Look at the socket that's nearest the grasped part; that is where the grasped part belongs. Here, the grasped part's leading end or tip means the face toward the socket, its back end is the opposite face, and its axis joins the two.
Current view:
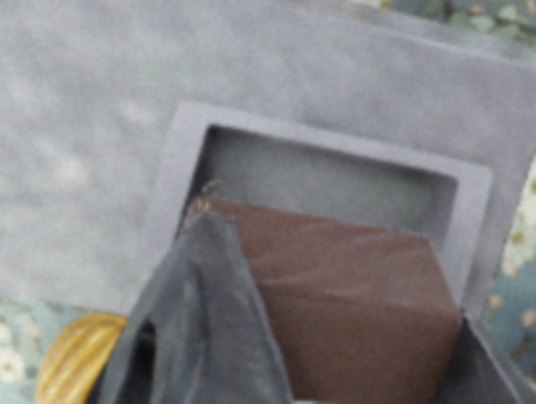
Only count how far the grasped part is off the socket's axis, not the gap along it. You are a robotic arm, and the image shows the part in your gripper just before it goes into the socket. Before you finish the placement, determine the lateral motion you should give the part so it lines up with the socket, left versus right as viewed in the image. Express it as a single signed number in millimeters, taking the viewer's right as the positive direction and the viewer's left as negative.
+4.8 mm

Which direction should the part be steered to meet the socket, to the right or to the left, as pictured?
It should be steered to the right.

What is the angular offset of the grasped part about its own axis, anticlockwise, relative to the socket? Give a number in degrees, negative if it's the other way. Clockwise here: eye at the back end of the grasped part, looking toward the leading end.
-0.3

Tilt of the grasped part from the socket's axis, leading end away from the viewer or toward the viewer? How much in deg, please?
toward, 12.3°

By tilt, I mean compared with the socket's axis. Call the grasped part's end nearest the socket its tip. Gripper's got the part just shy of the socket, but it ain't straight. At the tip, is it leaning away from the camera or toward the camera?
Toward

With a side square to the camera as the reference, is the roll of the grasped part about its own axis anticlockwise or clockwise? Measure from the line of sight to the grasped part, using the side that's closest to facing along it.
clockwise

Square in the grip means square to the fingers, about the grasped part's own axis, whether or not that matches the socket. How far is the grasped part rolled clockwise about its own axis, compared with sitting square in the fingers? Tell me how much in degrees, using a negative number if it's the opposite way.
-14.1

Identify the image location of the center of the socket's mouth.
x=320, y=216

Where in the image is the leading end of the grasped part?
x=297, y=256

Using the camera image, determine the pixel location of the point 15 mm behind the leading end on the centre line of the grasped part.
x=315, y=323

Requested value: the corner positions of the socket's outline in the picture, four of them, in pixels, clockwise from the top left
x=201, y=120, x=468, y=178, x=429, y=303, x=171, y=253

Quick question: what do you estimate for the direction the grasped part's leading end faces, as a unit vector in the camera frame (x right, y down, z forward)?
[-0.17, -0.57, 0.80]

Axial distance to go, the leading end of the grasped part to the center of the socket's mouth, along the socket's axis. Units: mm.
10.9 mm

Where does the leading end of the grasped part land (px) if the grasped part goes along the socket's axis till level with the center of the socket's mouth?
x=288, y=228

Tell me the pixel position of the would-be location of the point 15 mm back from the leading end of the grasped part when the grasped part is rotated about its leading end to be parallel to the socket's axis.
x=312, y=299
